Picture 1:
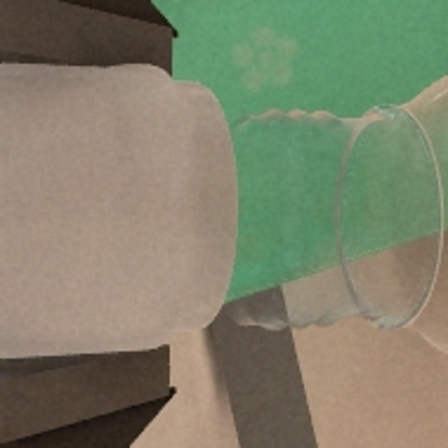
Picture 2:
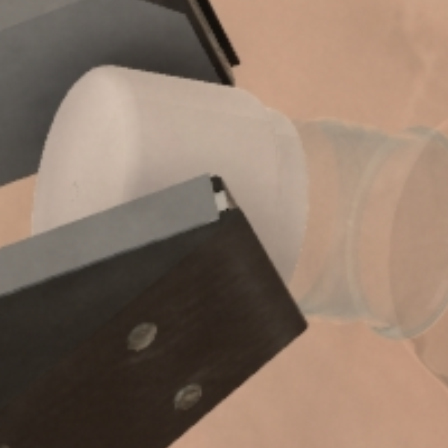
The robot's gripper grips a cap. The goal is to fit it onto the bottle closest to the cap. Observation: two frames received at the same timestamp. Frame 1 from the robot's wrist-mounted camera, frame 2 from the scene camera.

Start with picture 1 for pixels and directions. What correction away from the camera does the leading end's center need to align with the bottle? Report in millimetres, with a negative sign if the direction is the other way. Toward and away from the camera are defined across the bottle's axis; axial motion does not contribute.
0
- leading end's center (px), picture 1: x=196, y=205
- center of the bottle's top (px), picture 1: x=260, y=219
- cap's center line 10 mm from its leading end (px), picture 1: x=103, y=207
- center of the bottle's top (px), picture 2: x=302, y=215
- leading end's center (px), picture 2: x=252, y=220
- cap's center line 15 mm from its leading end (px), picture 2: x=145, y=203
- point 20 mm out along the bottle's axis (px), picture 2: x=163, y=193
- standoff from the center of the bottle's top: 8 mm
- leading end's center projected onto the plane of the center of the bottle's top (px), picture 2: x=303, y=228
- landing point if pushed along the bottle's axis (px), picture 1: x=261, y=204
